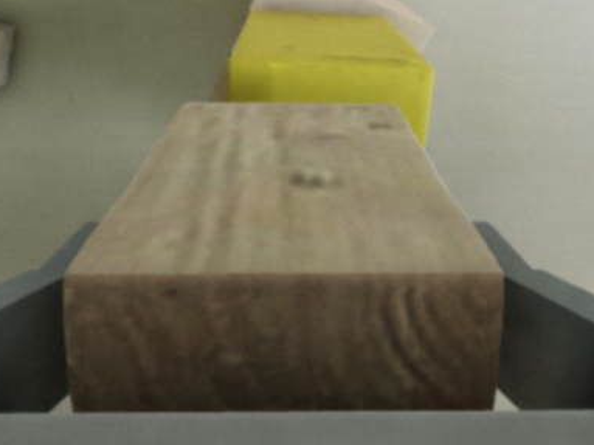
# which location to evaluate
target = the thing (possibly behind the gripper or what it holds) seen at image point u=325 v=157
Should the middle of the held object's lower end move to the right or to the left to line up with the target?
right
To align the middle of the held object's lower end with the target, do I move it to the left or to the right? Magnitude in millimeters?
10.4 mm right
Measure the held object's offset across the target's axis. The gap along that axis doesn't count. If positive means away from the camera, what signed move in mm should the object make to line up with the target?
+3.5 mm
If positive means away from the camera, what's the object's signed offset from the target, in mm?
-3.5 mm
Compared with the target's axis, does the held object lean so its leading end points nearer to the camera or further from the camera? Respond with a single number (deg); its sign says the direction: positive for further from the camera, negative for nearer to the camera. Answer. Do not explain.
4.5
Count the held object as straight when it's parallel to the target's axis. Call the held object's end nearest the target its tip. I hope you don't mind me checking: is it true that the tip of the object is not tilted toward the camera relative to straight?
Yes
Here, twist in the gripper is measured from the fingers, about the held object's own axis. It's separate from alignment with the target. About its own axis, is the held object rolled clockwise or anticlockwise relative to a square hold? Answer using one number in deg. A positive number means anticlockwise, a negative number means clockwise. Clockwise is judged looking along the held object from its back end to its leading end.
-0.2
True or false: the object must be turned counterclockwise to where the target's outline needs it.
False
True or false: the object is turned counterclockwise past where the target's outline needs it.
True
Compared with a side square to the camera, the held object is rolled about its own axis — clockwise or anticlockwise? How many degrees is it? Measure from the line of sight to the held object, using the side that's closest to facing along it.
0.7° anticlockwise
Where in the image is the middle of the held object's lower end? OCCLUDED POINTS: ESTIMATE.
(289, 199)
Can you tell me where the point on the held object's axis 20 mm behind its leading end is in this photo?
(288, 263)
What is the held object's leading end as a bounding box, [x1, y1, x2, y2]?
[184, 100, 395, 291]
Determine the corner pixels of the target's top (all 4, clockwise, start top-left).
(226, 58), (437, 67), (414, 245), (224, 239)
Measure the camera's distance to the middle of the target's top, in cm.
12.8 cm
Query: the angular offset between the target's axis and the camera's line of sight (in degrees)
33.6
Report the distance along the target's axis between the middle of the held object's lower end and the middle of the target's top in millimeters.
21.5 mm
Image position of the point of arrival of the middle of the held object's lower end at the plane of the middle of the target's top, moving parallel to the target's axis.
(290, 148)
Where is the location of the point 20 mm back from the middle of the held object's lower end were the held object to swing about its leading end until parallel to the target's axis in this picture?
(288, 270)
